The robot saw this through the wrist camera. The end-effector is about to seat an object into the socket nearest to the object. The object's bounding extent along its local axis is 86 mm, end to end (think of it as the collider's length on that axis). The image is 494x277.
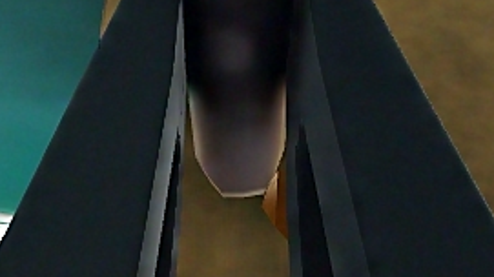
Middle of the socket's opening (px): [303, 201]
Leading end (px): [240, 167]
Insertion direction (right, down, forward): [0.02, 0.65, 0.76]
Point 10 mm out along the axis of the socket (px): [307, 166]
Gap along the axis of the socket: 11 mm
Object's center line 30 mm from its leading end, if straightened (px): [235, 15]
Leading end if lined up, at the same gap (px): [307, 163]
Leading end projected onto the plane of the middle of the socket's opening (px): [241, 205]
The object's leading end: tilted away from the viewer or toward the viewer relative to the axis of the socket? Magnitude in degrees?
Away, 0.2 deg
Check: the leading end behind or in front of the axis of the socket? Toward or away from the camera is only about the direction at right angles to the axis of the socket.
In front
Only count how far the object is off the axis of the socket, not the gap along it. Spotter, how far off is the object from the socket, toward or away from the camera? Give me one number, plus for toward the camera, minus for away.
+1 mm
